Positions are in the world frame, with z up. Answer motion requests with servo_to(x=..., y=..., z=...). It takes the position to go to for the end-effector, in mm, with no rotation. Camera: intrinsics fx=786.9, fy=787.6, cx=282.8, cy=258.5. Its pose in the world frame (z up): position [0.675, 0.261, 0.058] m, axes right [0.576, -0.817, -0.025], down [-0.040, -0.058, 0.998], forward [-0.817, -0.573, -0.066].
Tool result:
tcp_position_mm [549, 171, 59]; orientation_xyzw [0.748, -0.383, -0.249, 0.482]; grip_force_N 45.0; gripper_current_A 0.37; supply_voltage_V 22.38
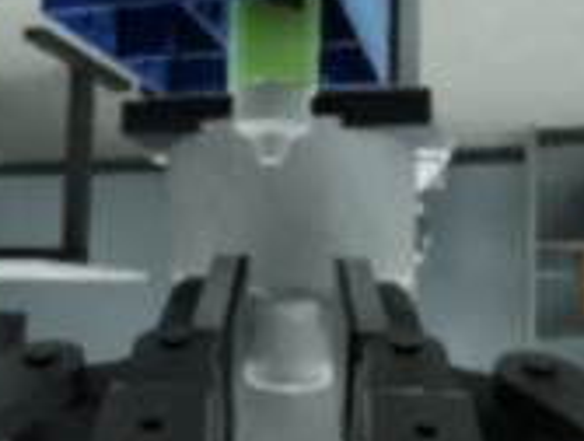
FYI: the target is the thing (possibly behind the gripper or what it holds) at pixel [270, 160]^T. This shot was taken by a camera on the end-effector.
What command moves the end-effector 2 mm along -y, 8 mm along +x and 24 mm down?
servo_to(x=557, y=169, z=35)
